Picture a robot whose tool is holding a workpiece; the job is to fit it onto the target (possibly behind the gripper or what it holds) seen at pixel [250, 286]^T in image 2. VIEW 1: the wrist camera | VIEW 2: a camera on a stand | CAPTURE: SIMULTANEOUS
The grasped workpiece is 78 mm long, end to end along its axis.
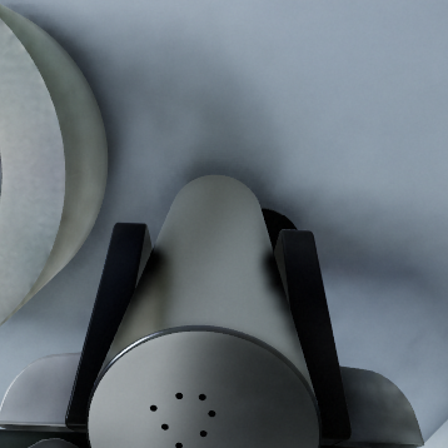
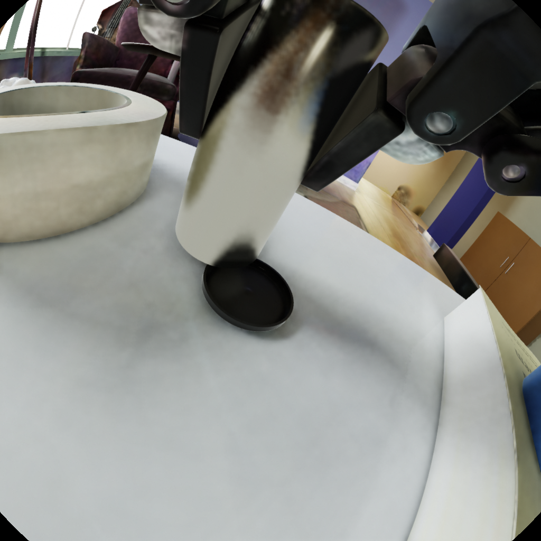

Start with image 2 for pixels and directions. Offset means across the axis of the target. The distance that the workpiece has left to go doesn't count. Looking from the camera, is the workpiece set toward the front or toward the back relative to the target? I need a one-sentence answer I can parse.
It is set toward the back.
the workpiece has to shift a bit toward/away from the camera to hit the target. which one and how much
toward, 11.1 mm
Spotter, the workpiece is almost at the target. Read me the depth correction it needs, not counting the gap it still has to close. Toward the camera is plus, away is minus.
+11.1 mm
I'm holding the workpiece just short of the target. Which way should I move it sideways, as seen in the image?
Right.
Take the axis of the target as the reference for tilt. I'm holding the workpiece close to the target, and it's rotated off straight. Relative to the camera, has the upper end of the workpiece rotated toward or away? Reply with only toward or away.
toward
